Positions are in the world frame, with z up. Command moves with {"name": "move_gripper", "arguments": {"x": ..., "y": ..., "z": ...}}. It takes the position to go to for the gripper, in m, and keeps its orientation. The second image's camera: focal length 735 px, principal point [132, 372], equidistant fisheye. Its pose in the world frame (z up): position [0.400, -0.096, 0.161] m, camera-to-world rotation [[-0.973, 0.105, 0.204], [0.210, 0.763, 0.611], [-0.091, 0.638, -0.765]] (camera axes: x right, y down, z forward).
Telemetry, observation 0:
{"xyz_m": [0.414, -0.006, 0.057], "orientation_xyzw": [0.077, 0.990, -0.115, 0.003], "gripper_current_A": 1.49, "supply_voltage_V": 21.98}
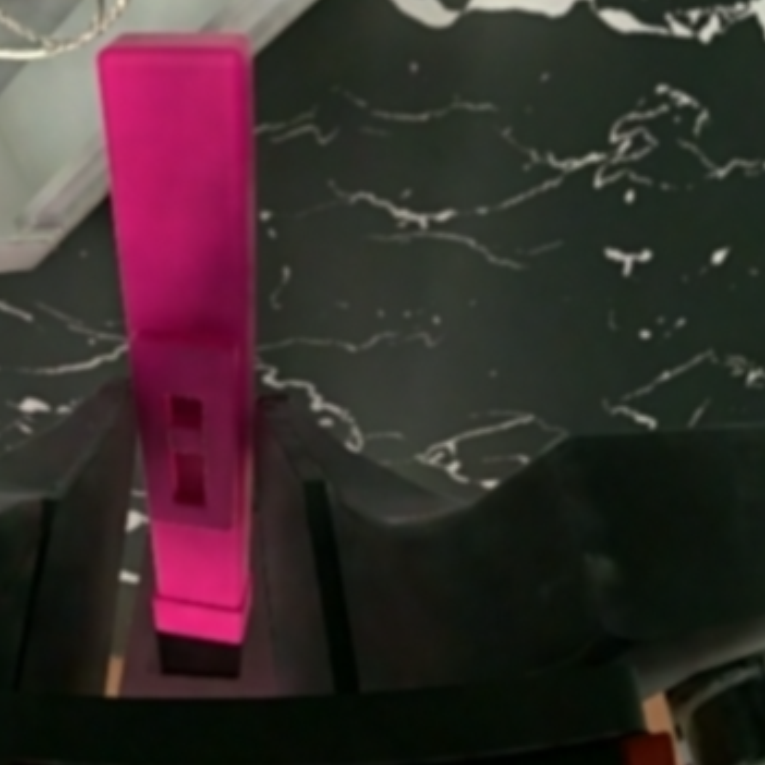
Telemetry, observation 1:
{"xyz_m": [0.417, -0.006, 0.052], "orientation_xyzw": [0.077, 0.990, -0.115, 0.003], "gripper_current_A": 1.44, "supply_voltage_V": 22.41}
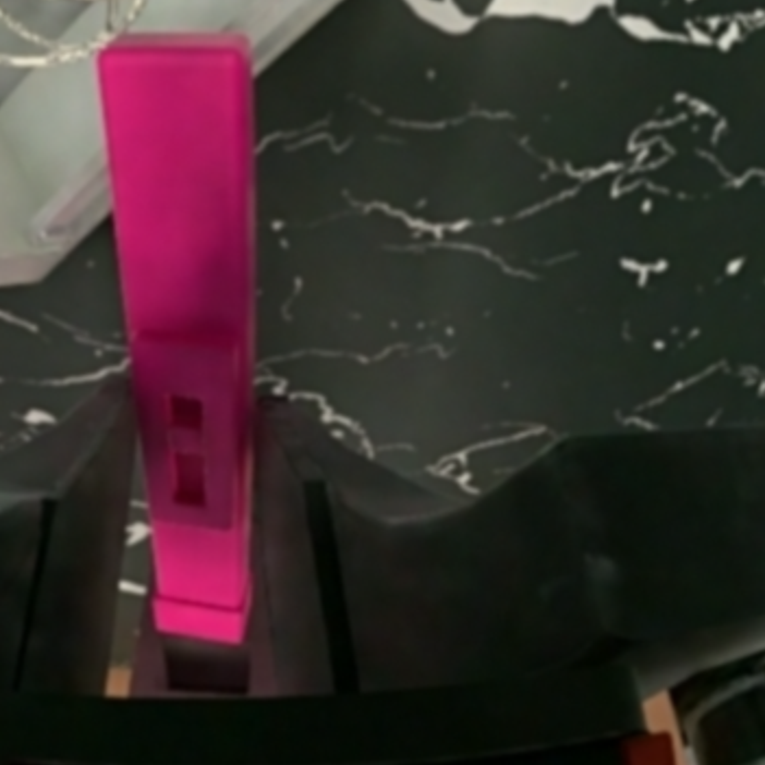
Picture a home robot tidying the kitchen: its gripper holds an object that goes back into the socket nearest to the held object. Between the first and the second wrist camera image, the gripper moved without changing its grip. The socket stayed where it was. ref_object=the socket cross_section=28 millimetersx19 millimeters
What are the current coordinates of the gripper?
[0.417, -0.006, 0.052]
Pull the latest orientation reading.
[0.077, 0.990, -0.115, 0.003]
